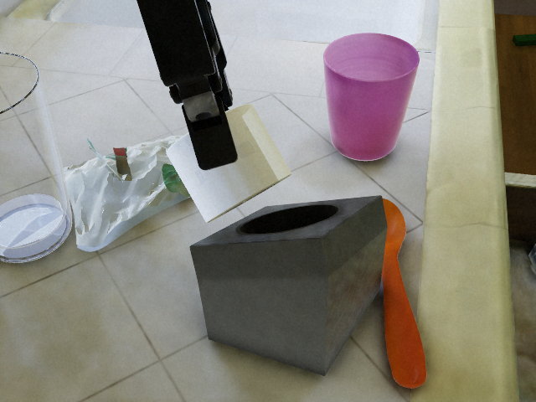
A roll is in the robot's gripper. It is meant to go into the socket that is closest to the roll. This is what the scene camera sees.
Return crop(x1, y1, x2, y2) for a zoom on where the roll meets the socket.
crop(100, 50, 400, 350)
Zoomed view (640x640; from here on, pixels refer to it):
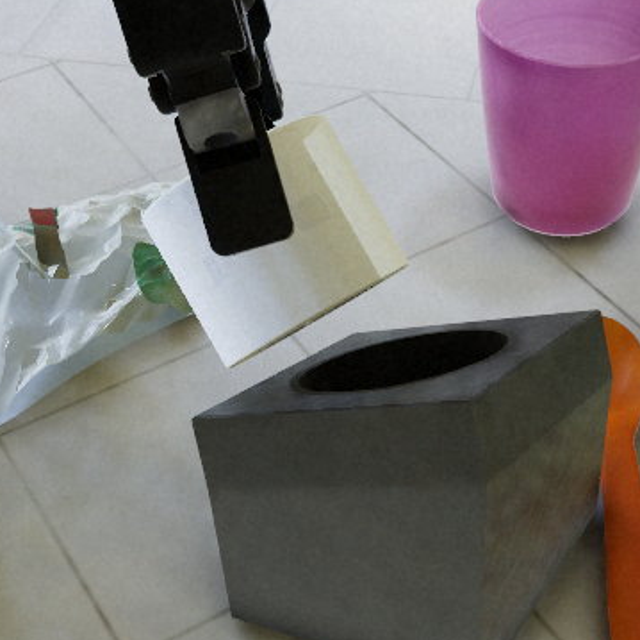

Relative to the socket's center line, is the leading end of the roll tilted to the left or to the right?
Right

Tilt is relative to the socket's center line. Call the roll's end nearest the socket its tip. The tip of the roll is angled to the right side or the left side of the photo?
It is angled to the right side.

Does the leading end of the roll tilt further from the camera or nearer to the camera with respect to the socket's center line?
Nearer

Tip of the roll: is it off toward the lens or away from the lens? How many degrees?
Toward the lens, 10°

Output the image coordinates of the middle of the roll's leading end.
(319, 317)

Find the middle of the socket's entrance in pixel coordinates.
(403, 359)

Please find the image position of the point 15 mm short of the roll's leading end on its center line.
(292, 270)

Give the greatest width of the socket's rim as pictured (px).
213

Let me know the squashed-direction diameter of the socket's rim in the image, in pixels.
44

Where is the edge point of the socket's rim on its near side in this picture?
(411, 382)

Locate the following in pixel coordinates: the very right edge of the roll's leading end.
(410, 264)

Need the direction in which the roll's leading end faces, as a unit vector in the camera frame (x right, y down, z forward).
[0.50, 0.87, 0.00]

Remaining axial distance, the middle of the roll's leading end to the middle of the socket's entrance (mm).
16.6 mm

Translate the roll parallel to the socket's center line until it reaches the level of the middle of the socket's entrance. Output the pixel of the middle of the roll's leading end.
(331, 374)

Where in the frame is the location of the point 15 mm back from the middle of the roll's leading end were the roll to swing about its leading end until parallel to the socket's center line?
(307, 264)
